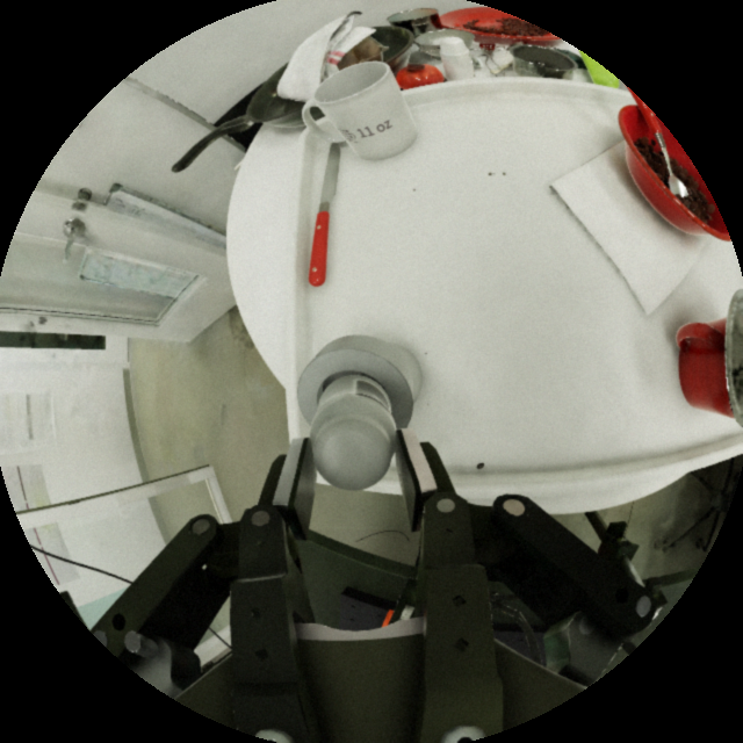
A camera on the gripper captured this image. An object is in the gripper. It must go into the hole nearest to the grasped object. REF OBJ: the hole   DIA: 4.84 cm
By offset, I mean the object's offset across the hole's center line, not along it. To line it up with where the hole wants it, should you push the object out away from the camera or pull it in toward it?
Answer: Push out
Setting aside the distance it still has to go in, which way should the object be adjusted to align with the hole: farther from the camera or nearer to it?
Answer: Farther
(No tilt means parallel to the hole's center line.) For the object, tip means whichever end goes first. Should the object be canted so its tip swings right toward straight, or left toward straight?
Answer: Right
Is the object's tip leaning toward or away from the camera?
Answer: It's leaning away from the camera.
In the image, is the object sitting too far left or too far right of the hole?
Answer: Right
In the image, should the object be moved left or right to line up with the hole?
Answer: Left
